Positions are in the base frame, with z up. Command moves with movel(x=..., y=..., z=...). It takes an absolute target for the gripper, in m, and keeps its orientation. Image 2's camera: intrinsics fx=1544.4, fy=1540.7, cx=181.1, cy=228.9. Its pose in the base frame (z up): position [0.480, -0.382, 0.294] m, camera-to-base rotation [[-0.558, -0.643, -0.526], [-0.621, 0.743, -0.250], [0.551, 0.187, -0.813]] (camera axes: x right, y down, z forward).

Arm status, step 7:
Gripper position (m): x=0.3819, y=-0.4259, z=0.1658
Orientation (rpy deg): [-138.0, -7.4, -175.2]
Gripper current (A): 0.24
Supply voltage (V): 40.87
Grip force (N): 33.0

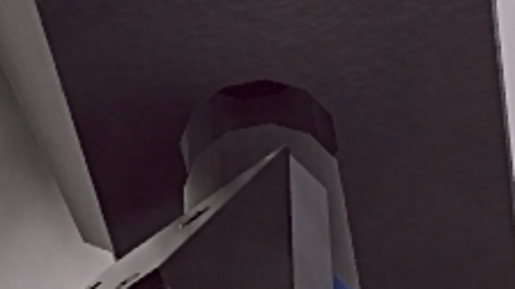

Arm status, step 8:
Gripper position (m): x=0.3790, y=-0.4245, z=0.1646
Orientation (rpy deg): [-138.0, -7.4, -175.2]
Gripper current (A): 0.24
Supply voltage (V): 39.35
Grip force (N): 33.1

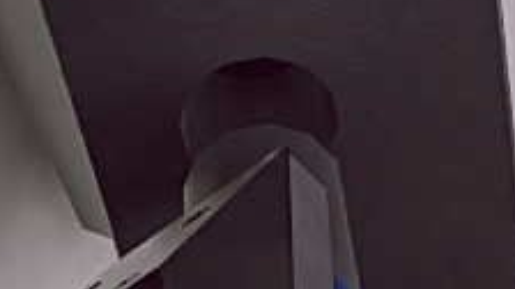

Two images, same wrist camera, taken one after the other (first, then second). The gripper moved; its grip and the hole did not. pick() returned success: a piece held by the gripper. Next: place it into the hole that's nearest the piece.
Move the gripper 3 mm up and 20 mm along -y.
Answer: movel(x=0.3790, y=-0.4445, z=0.1676)
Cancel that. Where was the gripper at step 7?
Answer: x=0.3819, y=-0.4259, z=0.1658
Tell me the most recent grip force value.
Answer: 33.1 N
